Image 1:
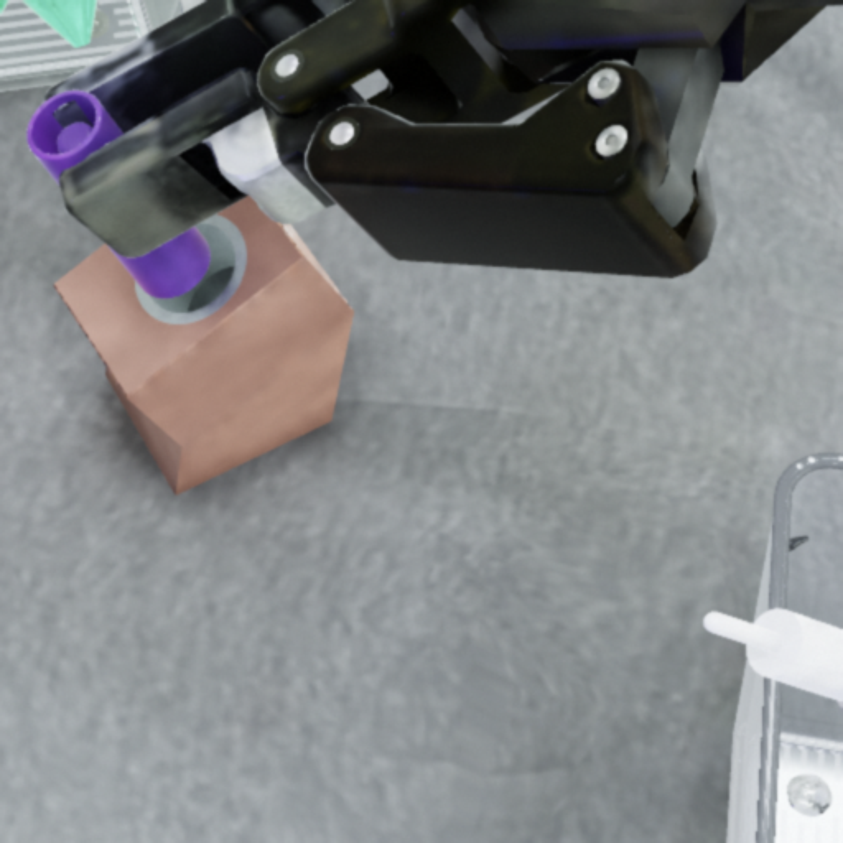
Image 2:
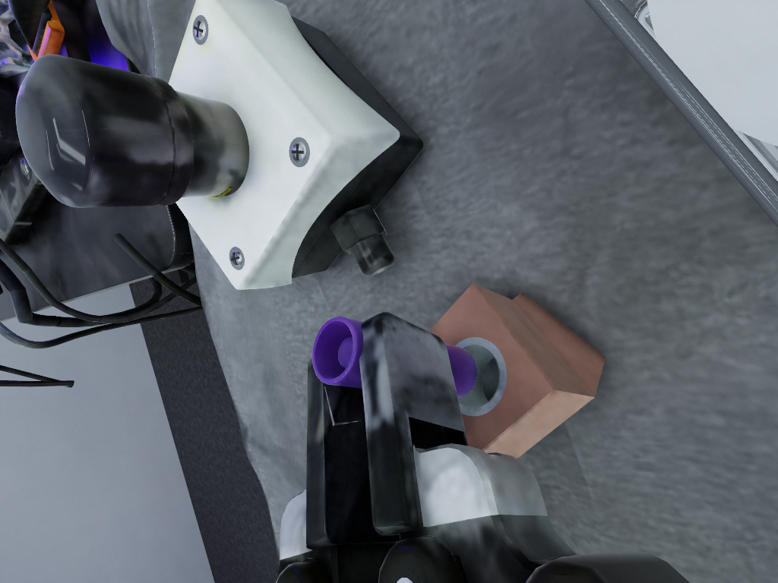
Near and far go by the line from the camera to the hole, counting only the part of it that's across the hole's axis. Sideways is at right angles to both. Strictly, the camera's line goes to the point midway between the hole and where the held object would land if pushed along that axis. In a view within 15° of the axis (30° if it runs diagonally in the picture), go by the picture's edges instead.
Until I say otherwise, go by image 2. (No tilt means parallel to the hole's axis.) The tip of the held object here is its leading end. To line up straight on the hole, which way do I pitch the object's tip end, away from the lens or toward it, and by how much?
Toward the lens, 5°
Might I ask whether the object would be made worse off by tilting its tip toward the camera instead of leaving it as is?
No
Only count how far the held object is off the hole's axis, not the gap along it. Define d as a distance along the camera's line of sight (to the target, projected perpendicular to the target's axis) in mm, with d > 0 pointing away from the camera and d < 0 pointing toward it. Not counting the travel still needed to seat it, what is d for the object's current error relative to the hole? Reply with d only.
1.9
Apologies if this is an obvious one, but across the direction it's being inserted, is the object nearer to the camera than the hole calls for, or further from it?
further
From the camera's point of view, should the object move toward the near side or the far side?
Toward the near side.
